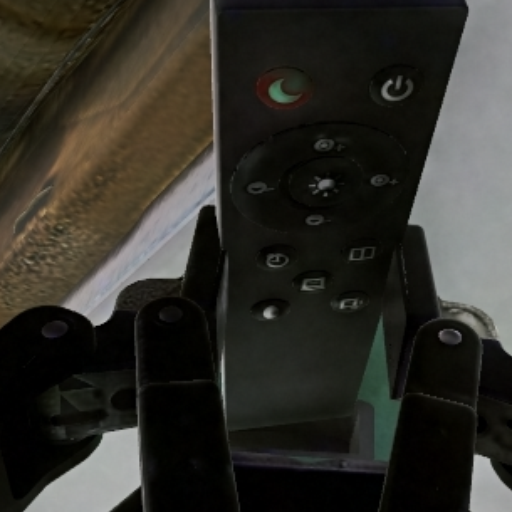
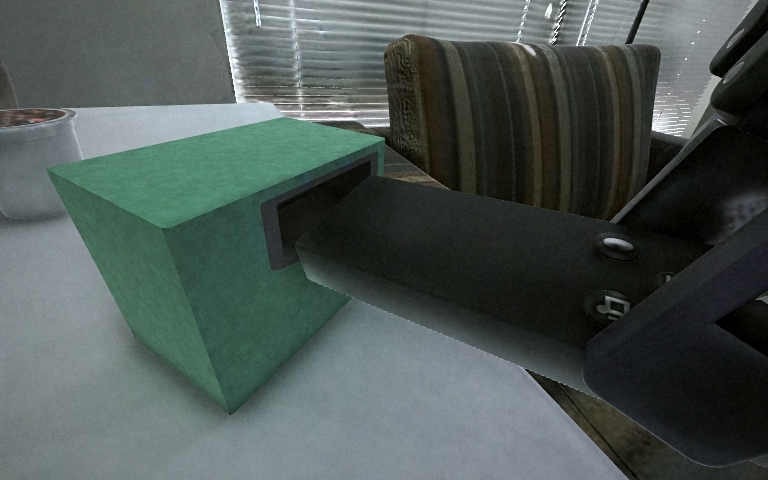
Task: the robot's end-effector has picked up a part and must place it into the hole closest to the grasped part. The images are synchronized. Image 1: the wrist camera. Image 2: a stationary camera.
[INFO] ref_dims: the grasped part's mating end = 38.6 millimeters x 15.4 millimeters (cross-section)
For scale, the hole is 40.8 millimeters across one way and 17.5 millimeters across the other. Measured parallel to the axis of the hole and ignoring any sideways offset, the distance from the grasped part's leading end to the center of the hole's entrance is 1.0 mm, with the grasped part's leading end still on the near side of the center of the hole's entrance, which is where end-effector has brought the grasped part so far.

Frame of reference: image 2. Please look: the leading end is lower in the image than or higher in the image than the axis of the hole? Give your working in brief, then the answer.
Leading end at (340, 224), hole at (332, 206)
Gap along the axis ≈ 1.0 mm
Pushed straight in, it lands at (337, 223)
Its miss has a component of 14.3 px down in the image
Scale that way ≈ 3.3 px/mm
Offset = 14.3 / 3.3 = 4.3 mm
Final answer: lower

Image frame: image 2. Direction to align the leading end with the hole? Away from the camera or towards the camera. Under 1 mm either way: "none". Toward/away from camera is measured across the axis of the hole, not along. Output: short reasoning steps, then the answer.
Image 2: leading end at (340, 224), hole at (332, 206)
Image 1: leading end at (287, 401), hole at (293, 423)
Let g be the gap along the axis, d the offset away from image 2's camera, and s the offset downward in image 2
s ≈ 4.3 mm
In image 2 it looks 4.0 mm out along the axis: 0.82 g + 0.57 d - 0.02 s = 4.0
In image 1 it looks -2.8 mm across the axis (right is positive): -0.87 d + 0.49 s = -2.8
Solving: g = 1.1 mm, d = 5.6 mm
Final answer: towards

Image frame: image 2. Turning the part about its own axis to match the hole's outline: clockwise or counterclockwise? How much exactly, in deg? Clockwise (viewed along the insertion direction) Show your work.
Across its leading end, its midline runs from (299, 264) to (372, 192)
Matched to the hole, that would run from (296, 253) to (373, 202)
So it's rolled about 11° counterclockwise
Final answer: clockwise, 11°

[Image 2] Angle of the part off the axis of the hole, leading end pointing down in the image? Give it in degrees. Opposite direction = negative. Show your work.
Leading end at (340, 224)
50 mm back along its center line: (505, 274)
If it were straight, that would be at (503, 283)
The difference has a component of 9.5 px up in the image
At about 4.09 px/mm, that's 9.5 / 4.09 = 2.3 mm
Its back end leans asin(2.3 / 50) = 3° that way, so its leading end points down in the image
Final answer: 3

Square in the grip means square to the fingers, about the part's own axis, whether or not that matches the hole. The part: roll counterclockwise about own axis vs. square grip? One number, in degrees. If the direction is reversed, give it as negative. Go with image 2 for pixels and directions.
12

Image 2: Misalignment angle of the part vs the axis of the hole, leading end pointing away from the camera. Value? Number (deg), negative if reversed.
1
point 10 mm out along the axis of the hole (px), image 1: (295, 408)
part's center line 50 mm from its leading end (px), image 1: (297, 317)
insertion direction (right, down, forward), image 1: [-0.14, 0.59, 0.80]
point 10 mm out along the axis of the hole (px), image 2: (360, 216)
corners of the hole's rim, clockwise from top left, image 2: (276, 204), (370, 159), (369, 207), (284, 264)
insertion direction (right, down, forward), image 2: [-0.86, -0.31, 0.41]
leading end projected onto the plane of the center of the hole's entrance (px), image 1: (286, 403)

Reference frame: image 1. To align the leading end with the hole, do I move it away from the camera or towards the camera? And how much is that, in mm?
towards, 6.6 mm

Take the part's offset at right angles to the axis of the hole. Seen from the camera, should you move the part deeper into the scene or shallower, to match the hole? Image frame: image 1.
Shallower
